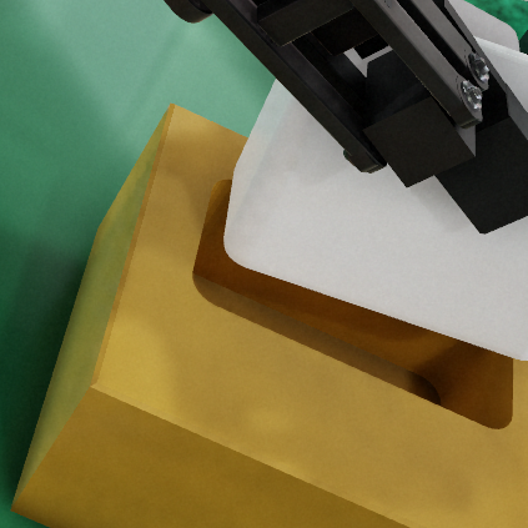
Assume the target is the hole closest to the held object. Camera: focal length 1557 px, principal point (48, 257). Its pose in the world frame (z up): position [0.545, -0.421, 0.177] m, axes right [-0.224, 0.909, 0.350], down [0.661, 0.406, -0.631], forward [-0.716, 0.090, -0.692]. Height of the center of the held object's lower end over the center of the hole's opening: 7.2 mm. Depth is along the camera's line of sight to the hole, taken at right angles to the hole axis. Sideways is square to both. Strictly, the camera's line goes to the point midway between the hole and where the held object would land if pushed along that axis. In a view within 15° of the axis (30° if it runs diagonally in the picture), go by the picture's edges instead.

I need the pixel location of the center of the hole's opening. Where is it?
(359, 300)
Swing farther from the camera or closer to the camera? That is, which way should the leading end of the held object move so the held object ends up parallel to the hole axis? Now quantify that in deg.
Farther, 1°
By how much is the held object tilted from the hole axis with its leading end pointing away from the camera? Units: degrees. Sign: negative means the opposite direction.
-1
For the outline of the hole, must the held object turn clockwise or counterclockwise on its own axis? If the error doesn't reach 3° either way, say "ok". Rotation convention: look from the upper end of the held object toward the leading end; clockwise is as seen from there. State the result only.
ok
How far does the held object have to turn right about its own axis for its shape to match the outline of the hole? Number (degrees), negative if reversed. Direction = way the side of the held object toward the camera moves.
-1
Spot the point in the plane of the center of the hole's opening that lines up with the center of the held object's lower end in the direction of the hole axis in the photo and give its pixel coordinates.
(362, 287)
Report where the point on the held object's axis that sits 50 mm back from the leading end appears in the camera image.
(510, 38)
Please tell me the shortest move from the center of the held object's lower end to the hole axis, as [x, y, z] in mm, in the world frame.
[3.6, -0.2, 0.0]
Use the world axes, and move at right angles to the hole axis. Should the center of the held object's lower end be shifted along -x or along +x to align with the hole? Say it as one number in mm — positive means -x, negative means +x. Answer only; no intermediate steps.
-3.6
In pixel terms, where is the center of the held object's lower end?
(382, 262)
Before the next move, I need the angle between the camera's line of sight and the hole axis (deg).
51°
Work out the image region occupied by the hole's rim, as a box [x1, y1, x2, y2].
[187, 170, 514, 438]
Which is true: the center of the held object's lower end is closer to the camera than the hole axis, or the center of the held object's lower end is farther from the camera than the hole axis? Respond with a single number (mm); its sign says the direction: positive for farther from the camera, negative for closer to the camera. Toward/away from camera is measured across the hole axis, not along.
3.5
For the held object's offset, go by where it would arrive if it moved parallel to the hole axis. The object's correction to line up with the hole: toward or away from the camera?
Toward
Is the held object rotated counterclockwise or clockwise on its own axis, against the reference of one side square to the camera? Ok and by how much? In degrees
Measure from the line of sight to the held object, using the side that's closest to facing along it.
Counterclockwise, 17°
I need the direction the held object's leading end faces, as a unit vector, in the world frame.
[0.06, 0.11, -0.99]
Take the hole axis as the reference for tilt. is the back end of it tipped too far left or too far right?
left
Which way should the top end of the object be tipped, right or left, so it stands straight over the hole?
It should be tipped right.
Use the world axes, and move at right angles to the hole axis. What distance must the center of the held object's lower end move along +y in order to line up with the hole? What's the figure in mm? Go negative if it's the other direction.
-0.2
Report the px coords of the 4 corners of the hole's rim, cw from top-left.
(216, 170), (514, 306), (512, 438), (187, 292)
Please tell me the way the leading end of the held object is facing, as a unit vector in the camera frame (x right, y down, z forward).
[-0.27, 0.71, 0.65]
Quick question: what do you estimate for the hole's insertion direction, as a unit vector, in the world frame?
[0.00, 0.00, -1.00]
